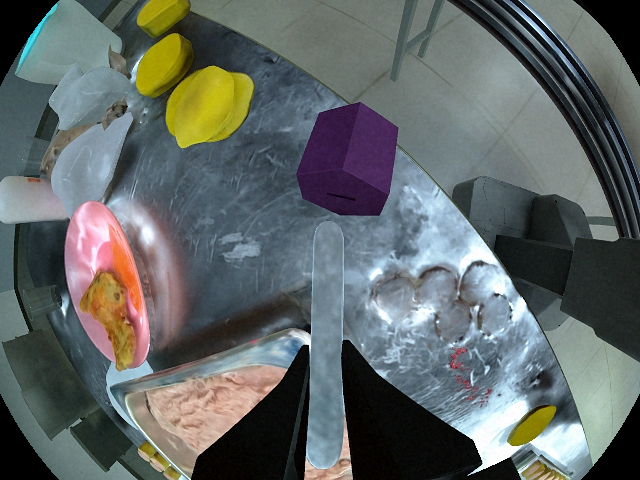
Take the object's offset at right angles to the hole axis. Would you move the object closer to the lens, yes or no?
No

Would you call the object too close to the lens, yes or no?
Yes

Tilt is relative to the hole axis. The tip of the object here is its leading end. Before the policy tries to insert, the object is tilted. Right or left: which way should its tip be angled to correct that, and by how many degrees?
Right, 13 degrees

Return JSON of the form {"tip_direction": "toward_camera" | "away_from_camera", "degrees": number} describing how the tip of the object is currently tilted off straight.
{"tip_direction": "away_from_camera", "degrees": 3}

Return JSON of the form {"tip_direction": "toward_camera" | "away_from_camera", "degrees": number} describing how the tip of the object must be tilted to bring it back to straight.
{"tip_direction": "toward_camera", "degrees": 3}

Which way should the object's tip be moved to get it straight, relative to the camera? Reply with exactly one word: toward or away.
toward

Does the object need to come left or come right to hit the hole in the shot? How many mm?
Right, 3 mm
